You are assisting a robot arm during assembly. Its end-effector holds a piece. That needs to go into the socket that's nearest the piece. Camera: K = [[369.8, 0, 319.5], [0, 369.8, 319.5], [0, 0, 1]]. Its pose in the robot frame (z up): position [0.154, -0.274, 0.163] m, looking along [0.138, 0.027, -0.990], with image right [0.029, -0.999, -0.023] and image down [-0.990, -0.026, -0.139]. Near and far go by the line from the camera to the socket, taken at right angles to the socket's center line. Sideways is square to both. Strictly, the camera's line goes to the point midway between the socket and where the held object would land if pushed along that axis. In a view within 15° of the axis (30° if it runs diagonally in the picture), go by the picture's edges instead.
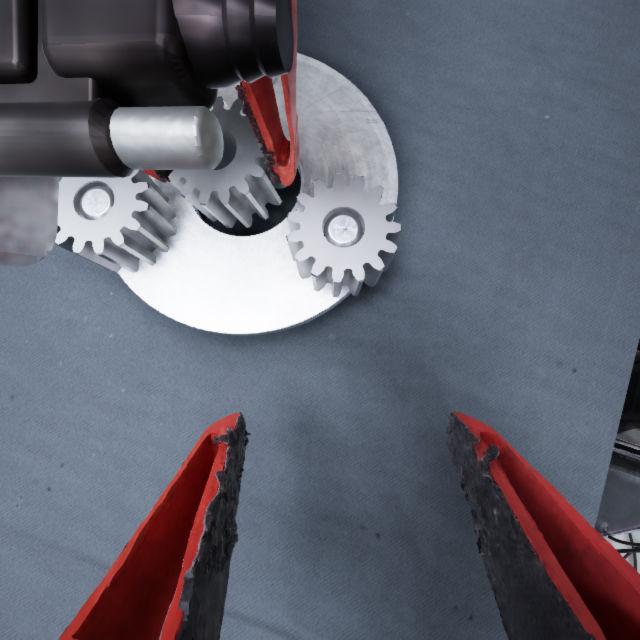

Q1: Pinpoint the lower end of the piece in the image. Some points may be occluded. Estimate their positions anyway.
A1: (240, 181)
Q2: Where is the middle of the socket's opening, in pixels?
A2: (244, 181)
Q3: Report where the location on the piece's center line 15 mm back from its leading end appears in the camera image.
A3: (227, 164)
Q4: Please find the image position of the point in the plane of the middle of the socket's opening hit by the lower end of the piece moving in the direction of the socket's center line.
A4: (243, 186)
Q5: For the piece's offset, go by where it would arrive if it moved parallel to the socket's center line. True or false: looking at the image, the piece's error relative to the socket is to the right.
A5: False
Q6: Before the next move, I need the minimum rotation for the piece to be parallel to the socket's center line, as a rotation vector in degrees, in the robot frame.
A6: [7, 3, 0]
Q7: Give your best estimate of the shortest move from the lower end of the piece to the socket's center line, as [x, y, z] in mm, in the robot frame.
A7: [2.2, -0.5, 0.0]
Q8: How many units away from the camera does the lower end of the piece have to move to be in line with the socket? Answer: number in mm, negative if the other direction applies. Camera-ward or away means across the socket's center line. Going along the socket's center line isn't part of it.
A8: 2
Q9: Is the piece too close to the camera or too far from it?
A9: Too close
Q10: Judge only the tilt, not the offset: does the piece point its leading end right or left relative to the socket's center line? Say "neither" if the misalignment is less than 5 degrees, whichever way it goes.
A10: Right
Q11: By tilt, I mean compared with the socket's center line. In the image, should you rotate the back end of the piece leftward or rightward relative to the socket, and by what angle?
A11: Rightward, 7°
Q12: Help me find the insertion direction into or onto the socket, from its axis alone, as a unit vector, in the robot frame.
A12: [0.00, 0.00, -1.00]
